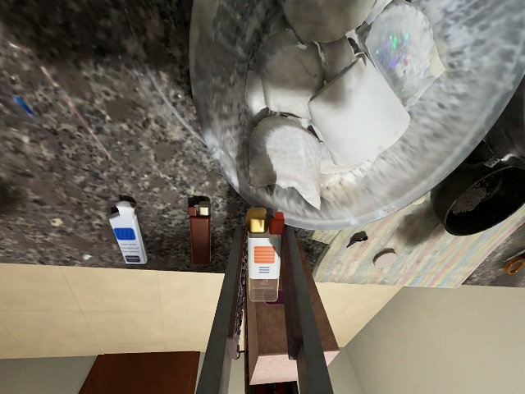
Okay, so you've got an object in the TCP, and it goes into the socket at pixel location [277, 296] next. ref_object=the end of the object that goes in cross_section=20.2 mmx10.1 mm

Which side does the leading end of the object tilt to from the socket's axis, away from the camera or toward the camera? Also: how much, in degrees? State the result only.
toward, 1 deg
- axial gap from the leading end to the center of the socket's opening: 15.5 mm
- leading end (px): (263,296)
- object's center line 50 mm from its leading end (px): (264,243)
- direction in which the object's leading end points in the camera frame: [-0.01, 0.88, 0.47]
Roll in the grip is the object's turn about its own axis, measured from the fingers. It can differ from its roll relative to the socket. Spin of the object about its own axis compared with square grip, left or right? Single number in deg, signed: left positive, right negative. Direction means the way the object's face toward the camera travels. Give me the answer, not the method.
-1
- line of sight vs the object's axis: 34 deg
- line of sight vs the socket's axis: 33 deg
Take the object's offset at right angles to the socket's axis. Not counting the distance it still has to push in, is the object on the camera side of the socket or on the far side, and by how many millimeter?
On the camera side, 13.9 mm.
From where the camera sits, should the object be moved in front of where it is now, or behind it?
behind
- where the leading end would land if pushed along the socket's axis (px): (260,308)
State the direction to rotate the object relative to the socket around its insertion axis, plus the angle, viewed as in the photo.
counterclockwise, 6°
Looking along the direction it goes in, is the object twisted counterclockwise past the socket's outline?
No.
